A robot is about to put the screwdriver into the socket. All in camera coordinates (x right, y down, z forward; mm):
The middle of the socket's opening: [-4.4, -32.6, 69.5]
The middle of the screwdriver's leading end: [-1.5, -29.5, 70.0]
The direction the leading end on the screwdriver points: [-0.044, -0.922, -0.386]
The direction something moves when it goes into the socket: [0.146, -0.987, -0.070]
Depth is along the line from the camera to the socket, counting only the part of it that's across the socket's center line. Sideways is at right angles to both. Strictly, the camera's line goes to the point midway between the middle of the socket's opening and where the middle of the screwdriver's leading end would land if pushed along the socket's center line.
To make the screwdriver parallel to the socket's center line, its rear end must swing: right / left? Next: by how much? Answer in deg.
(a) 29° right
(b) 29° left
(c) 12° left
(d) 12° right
c

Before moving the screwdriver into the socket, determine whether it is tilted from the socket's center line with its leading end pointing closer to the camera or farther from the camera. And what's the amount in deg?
18° closer

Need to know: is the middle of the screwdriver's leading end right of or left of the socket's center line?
right
